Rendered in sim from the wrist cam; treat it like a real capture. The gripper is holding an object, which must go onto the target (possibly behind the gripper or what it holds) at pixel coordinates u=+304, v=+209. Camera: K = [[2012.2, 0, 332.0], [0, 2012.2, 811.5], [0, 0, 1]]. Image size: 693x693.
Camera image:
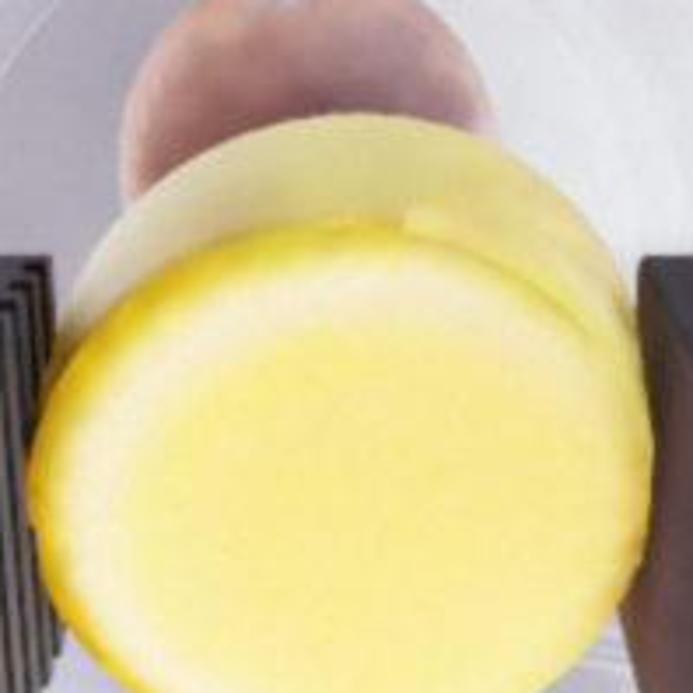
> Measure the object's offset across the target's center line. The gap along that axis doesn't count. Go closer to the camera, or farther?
Closer.

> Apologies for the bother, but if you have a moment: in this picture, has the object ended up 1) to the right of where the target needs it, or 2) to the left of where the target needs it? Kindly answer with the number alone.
1

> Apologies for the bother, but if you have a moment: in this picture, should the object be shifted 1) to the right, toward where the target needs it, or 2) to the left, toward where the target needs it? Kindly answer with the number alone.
2

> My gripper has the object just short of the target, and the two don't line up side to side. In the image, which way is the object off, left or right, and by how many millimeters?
Right, 2.6 mm

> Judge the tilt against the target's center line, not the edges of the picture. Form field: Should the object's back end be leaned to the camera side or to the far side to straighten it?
The back end should be leaned 7° to the camera side.

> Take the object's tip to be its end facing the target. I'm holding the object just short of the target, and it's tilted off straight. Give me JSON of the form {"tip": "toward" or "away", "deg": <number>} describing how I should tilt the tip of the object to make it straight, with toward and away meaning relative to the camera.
{"tip": "away", "deg": 7}
